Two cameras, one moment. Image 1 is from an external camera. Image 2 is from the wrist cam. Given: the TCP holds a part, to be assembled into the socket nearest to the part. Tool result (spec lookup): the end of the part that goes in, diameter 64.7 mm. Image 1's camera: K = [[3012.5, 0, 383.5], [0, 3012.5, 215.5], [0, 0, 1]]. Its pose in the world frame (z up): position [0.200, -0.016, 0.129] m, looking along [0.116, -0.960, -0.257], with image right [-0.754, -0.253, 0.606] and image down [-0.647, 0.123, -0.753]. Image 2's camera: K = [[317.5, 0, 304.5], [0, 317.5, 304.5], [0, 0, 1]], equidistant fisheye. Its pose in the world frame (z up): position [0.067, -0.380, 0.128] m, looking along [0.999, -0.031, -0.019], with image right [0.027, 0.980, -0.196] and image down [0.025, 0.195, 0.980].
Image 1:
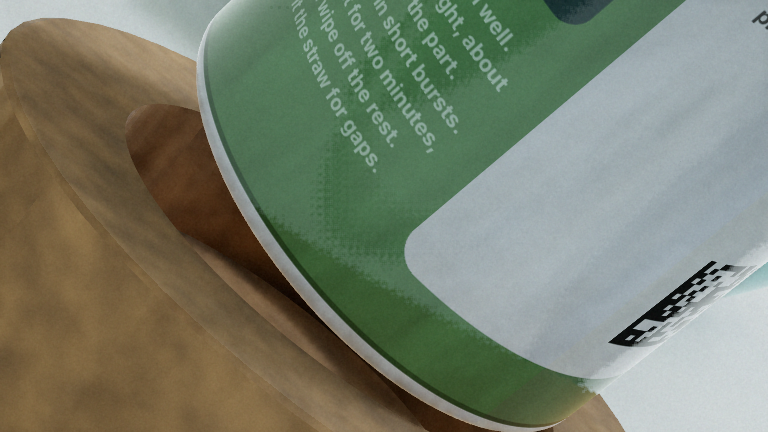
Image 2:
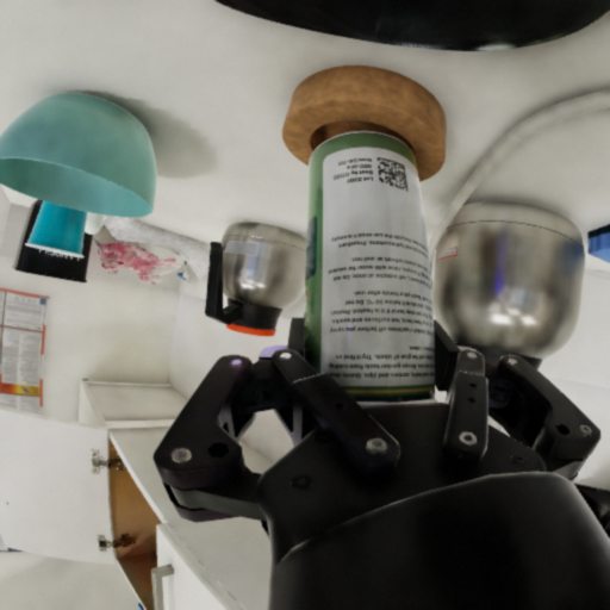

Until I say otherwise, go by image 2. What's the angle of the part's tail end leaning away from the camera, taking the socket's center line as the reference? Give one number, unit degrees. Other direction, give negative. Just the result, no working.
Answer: -10
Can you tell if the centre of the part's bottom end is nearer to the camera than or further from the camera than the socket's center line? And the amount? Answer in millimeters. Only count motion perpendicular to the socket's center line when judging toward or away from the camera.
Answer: Further, 0.2 mm
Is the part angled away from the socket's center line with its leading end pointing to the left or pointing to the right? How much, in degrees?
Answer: Left, 10°
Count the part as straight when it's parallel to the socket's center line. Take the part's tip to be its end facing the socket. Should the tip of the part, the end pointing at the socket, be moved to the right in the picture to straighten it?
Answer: Yes
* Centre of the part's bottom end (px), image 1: (386, 220)
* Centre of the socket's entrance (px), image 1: (343, 277)
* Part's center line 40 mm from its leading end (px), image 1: (623, 18)
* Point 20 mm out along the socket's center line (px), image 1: (442, 153)
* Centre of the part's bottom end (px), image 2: (362, 164)
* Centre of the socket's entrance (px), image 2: (362, 151)
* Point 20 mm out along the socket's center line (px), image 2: (357, 179)
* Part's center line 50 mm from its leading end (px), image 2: (366, 238)
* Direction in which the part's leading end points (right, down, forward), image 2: [0.03, -0.98, 0.21]
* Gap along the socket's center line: 9.4 mm
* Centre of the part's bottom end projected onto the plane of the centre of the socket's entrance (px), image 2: (364, 151)
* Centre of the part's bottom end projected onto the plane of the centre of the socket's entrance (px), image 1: (340, 277)
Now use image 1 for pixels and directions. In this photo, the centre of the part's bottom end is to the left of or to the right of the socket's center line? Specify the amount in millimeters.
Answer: Left, 0.3 mm
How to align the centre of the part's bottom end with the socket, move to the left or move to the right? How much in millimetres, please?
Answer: Right, 0.3 mm
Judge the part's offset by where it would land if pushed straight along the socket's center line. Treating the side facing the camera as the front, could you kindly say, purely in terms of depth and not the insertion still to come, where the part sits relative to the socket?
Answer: In front of it
